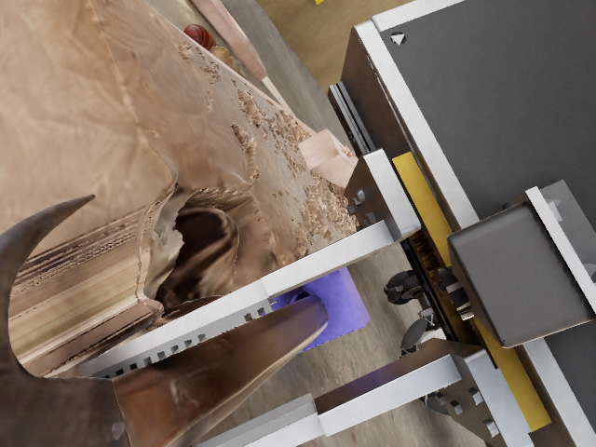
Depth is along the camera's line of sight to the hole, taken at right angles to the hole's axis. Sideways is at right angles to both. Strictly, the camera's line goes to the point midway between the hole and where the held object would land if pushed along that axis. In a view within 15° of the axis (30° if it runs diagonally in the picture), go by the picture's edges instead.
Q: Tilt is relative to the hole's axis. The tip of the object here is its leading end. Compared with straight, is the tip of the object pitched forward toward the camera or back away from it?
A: The tip is pitched back away from the camera.
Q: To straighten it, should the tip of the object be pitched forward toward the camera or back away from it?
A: The tip should be pitched forward toward the camera.
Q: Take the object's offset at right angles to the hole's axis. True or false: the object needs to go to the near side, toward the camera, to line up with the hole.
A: False
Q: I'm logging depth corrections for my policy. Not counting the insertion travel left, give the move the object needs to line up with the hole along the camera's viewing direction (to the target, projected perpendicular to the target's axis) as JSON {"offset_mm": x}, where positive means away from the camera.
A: {"offset_mm": 8.3}
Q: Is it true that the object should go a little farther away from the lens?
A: Yes
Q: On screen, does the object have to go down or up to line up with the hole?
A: Up
